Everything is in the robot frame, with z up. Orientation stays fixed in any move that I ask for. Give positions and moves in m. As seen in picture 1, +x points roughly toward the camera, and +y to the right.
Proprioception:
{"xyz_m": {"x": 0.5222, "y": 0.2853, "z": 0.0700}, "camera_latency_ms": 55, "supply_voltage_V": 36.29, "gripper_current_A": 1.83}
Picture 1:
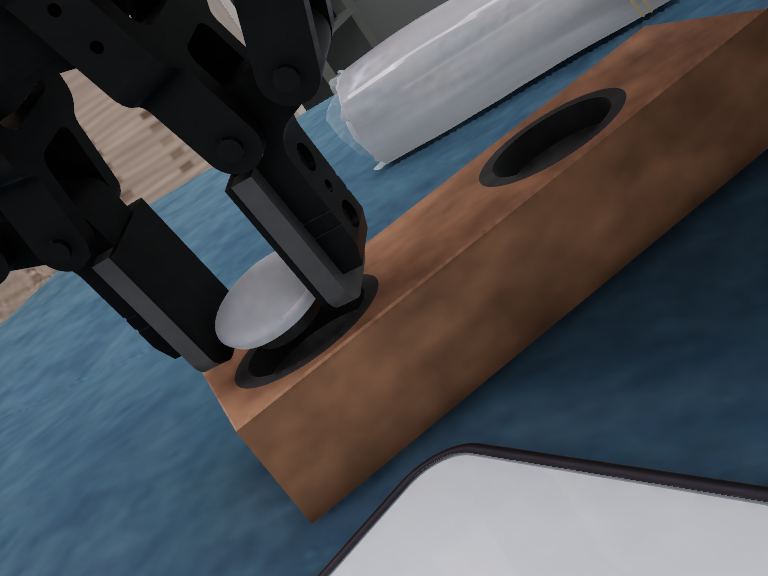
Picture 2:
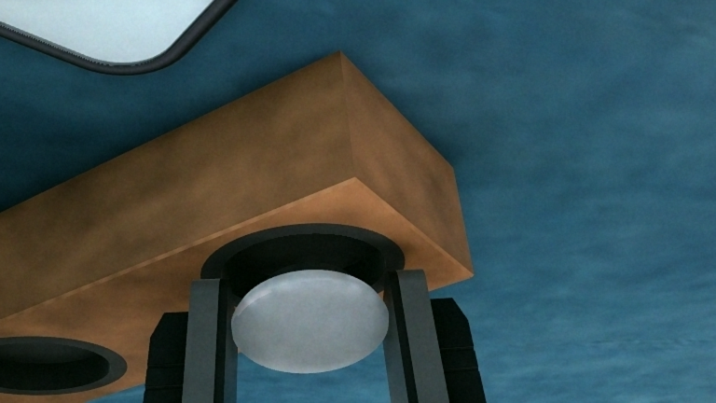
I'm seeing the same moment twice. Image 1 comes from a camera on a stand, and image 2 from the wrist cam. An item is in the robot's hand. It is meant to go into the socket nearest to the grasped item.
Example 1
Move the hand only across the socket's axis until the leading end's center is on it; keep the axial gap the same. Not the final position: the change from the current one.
{"x": -0.0014, "y": 0.0011, "z": 0.0000}
